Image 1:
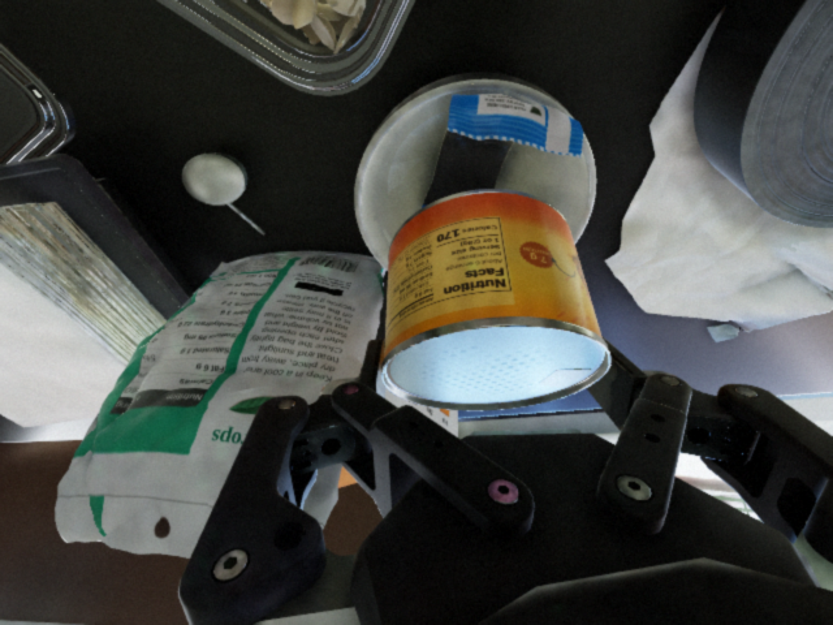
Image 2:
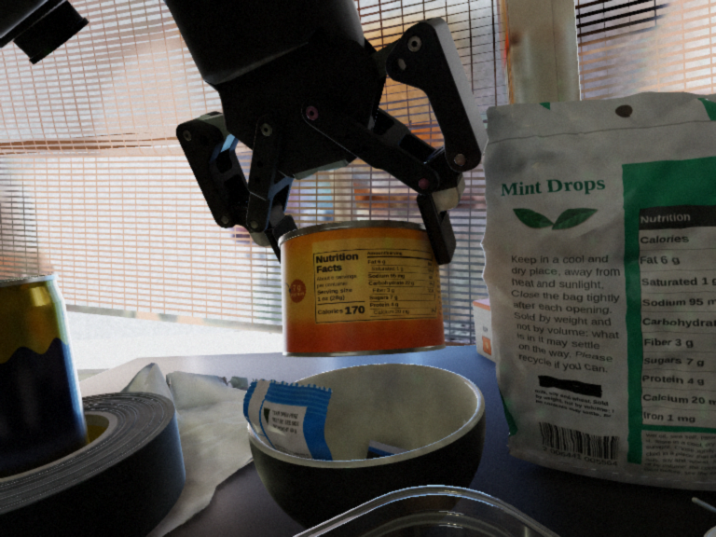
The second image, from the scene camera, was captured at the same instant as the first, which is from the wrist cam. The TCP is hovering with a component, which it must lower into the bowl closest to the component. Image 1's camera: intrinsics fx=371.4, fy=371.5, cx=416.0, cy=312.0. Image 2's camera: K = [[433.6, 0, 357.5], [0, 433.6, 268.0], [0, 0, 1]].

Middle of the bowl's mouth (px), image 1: (471, 215)
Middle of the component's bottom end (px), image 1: (477, 259)
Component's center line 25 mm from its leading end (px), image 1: (482, 304)
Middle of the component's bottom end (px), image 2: (364, 351)
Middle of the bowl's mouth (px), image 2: (364, 400)
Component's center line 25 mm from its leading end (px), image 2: (361, 303)
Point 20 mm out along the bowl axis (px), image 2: (360, 362)
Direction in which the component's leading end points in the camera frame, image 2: [0.05, 0.99, -0.14]
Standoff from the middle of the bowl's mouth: 22.3 mm
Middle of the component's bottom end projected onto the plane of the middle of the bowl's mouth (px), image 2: (368, 392)
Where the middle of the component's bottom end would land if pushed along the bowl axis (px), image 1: (474, 233)
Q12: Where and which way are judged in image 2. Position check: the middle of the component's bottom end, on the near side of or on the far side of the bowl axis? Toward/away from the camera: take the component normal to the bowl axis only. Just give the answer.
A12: Far side
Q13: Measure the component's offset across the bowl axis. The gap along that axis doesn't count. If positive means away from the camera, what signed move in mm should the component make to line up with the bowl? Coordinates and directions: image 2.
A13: -10.4 mm
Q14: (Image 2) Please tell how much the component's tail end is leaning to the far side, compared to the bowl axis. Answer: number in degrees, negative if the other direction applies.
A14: +13
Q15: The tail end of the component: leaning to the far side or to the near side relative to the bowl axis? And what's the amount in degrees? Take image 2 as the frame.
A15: 13° to the far side
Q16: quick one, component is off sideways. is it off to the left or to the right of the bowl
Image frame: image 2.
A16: to the right
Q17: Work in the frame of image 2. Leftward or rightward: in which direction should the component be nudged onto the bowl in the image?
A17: Leftward
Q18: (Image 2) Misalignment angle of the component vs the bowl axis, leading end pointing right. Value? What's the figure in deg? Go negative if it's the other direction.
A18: -4
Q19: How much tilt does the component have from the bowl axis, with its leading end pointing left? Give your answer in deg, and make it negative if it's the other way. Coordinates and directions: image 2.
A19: +4
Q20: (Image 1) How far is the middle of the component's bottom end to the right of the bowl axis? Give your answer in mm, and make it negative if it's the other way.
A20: +1.1
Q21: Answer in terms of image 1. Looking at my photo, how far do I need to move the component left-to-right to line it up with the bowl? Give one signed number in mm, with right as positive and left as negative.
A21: -1.1 mm
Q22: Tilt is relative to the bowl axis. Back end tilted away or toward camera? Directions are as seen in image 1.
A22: away
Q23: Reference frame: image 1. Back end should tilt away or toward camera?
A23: toward
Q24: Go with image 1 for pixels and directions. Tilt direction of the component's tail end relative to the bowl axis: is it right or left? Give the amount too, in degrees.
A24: 1° right
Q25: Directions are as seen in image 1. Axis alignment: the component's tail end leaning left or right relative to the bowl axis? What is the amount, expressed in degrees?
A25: 1° right
